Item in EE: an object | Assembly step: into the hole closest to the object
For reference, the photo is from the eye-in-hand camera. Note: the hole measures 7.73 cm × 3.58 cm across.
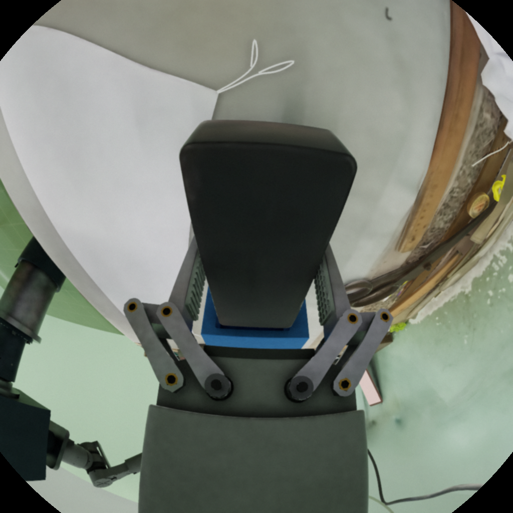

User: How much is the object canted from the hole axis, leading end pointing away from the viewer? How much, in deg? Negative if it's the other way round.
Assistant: +2
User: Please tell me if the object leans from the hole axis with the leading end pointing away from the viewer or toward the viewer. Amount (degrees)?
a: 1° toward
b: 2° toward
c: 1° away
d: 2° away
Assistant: d
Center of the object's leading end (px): [255, 313]
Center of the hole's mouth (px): [253, 314]
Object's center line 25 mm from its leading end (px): [256, 303]
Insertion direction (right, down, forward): [-0.05, 0.64, 0.76]
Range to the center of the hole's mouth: 23.8 cm
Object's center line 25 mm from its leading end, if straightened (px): [257, 302]
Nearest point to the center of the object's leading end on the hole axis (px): [253, 313]
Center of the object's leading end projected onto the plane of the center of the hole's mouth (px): [255, 314]
